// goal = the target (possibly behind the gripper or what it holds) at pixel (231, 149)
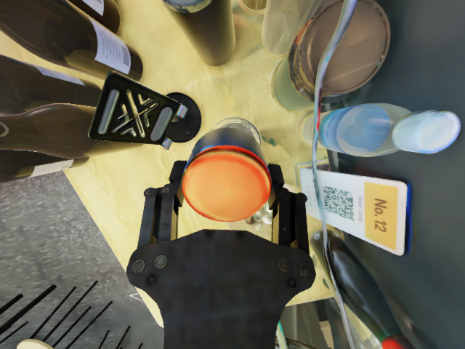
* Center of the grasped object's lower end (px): [227, 163]
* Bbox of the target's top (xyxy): [203, 119, 260, 176]
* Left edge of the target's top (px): [203, 149]
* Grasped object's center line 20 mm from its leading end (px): [227, 174]
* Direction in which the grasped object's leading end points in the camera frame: [-0.01, -0.51, 0.86]
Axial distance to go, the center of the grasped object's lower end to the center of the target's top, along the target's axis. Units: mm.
Hard to tell when looking along the axis: about 14 to 31 mm. A side view would settle it.
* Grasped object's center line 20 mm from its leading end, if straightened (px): [224, 168]
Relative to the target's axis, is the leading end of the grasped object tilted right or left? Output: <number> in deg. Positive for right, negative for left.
-4.7
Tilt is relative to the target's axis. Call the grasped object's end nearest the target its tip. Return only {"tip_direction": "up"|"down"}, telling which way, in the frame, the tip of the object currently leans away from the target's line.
{"tip_direction": "up"}
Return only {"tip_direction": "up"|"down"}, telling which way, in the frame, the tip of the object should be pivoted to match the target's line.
{"tip_direction": "down"}
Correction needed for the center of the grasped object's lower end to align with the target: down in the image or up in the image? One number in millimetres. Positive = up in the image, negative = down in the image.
9.1
